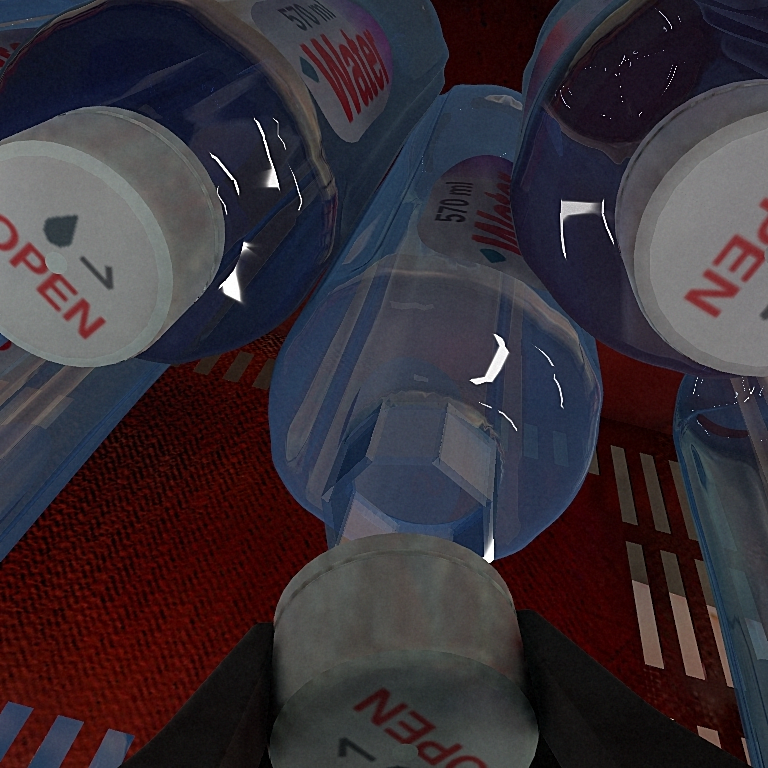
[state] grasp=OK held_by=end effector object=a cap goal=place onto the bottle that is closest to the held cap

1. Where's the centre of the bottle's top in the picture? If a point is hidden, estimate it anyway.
(407, 528)
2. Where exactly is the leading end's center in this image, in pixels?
(394, 626)
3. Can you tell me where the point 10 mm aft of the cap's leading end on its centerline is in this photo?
(399, 685)
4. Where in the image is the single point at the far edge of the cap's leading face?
(378, 709)
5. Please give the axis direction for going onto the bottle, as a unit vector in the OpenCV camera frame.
[0.15, -0.47, 0.87]
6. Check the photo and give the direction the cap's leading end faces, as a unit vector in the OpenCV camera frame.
[-0.05, -0.48, 0.88]
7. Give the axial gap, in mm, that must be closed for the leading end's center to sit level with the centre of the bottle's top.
14.9 mm
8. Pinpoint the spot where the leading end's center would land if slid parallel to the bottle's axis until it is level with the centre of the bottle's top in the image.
(408, 554)
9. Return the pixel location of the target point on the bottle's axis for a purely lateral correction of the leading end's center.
(392, 598)
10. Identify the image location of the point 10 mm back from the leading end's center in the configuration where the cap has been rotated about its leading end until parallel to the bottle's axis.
(383, 684)
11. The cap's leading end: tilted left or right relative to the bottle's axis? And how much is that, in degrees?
12° left
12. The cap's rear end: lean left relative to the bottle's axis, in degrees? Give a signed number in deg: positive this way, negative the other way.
-12
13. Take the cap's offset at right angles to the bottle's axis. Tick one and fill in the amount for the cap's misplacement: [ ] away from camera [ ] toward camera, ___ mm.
Away from camera, 4.7 mm
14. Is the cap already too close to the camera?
No
